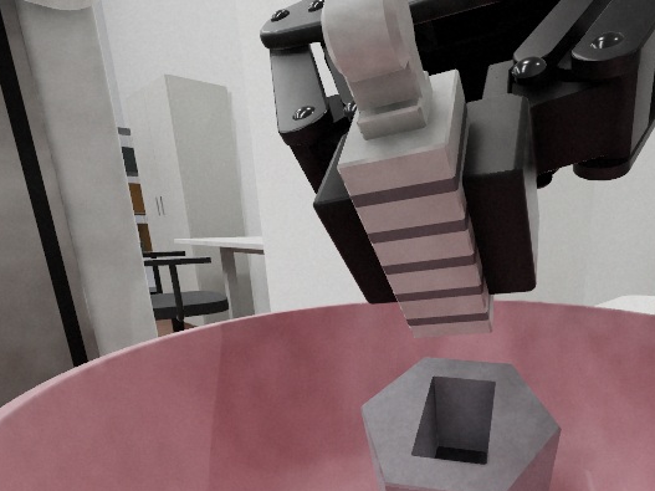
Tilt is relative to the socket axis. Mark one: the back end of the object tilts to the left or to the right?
left
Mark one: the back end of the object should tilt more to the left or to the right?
right
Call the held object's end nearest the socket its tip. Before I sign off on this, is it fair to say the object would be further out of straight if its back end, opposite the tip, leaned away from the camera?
No
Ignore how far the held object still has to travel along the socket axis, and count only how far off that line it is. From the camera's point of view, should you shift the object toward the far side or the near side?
The near side
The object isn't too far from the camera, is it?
Yes, it is.
